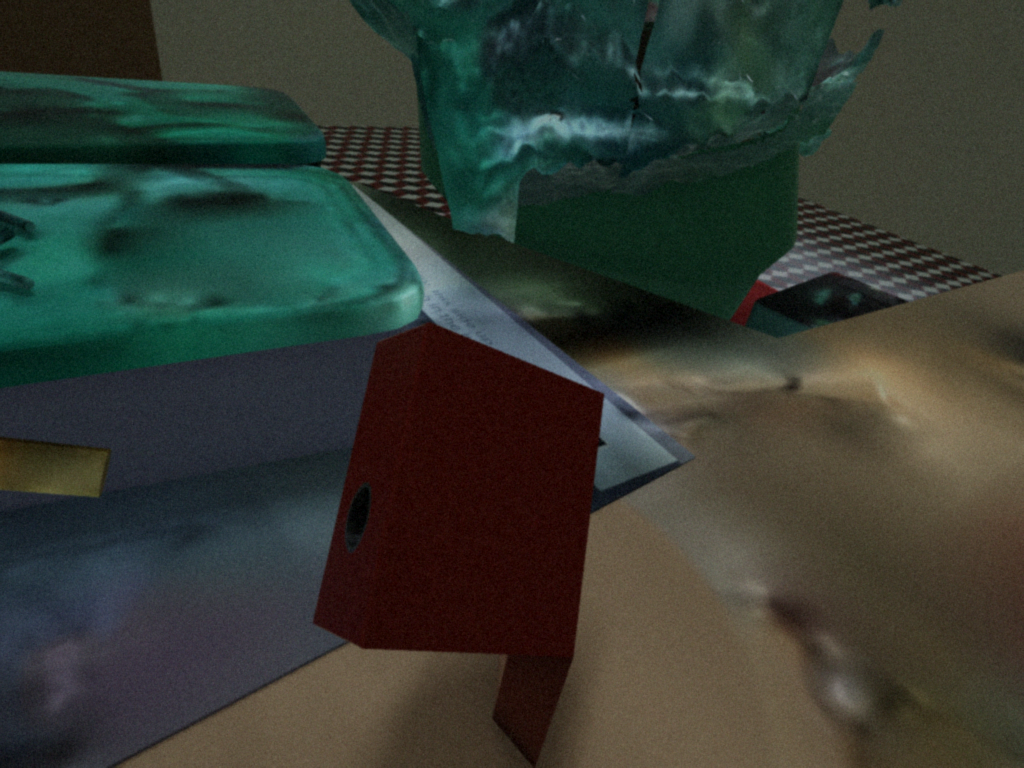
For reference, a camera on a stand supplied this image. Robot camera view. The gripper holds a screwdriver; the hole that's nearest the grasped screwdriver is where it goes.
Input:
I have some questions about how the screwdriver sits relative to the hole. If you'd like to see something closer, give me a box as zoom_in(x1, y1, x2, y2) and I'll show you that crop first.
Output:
zoom_in(0, 250, 480, 730)
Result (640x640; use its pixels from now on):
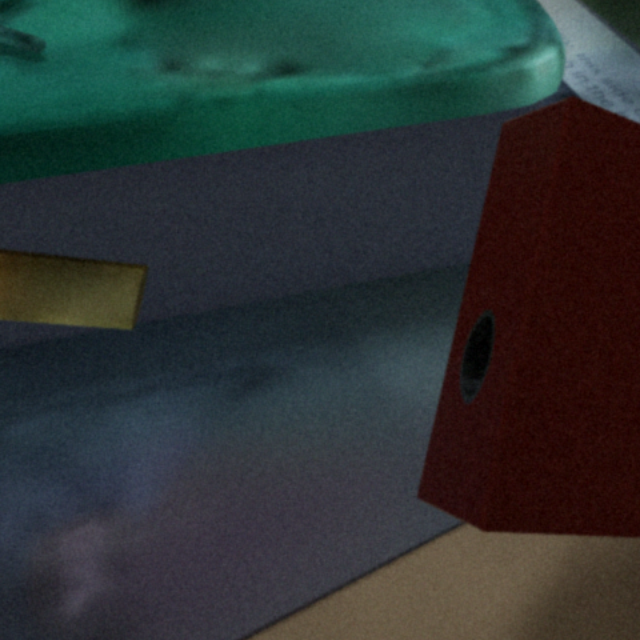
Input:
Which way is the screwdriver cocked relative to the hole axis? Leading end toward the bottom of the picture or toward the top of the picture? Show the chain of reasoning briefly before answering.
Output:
Leading end at (143, 297)
10 mm back along its center line: (18, 285)
If it were straight, that would be at (21, 276)
The difference has a component of 9.5 px toward the bottom of the picture
At about 11.17 px/mm, that's 9.5 / 11.17 = 0.9 mm
Its rear end leans asin(0.9 / 10) = 5° that way, so its leading end points toward the top of the picture
Answer: Up
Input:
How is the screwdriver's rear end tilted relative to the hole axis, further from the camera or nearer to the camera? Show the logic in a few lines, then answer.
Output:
If it were straight, the screwdriver would be seen about 85° from end-on
It's seen about 88° from end-on
Its rear end leans 88 - 85 = 3° further from the camera, so its leading end points nearer to the camera
Answer: Further
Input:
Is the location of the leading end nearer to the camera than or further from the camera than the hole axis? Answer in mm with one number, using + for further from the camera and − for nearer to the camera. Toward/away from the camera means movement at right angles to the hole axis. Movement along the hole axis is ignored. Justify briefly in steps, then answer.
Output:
Leading end at (143, 297), hole at (476, 355)
Gap along the axis ≈ 36.8 mm
Pushed straight in, it lands at (475, 356)
Its miss has a component of 1.7 px further from the camera
Scale that way ≈ 3.37 px/mm
Offset = 1.7 / 3.37 = 0.5 mm
Answer: +0.5
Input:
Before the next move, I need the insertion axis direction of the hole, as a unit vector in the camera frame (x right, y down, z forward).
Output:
[0.76, 0.29, 0.58]
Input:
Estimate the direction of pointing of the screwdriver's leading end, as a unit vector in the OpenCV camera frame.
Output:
[0.81, 0.20, 0.55]
